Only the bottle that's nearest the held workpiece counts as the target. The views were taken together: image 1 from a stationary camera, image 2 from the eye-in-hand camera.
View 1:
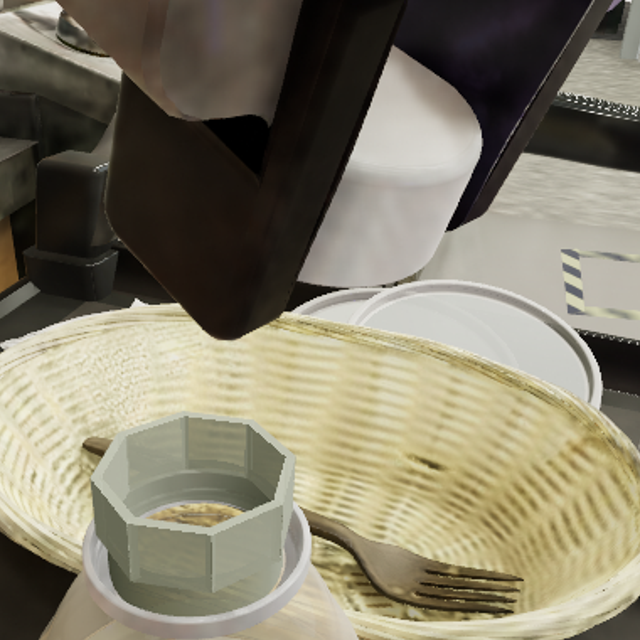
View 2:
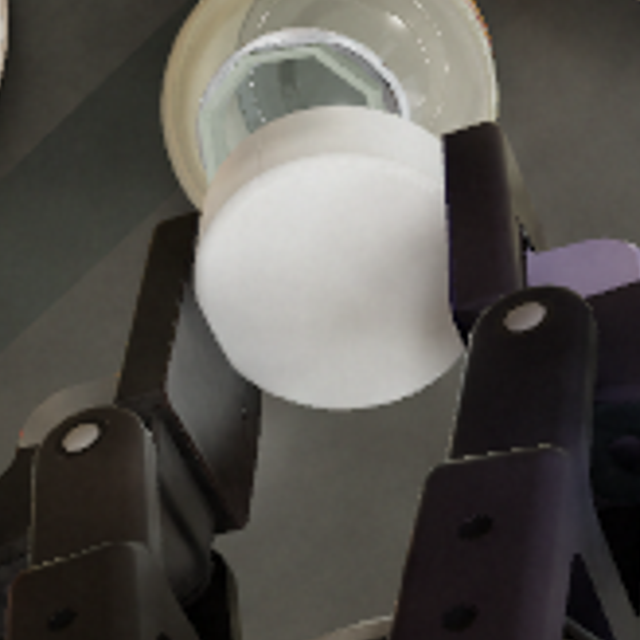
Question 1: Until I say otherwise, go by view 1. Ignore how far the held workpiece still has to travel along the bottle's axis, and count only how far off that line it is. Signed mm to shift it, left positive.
13 mm
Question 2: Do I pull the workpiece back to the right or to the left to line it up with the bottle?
left
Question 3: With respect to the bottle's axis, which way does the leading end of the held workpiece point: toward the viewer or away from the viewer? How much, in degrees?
Away, 13.7°
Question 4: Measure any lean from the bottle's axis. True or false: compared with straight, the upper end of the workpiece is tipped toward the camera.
True
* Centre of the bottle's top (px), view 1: x=195, y=465
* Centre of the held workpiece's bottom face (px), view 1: x=300, y=191
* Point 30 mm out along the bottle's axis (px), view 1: x=189, y=269
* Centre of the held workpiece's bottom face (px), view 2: x=341, y=233
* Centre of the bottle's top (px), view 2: x=291, y=140
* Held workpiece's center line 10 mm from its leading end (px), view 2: x=341, y=274
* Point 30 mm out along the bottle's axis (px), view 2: x=259, y=169
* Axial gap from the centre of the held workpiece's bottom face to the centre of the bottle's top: 40 mm
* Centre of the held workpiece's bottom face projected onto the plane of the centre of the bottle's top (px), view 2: x=369, y=183
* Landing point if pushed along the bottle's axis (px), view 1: x=288, y=468
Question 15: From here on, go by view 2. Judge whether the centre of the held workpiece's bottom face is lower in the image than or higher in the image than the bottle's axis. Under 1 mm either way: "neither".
Lower
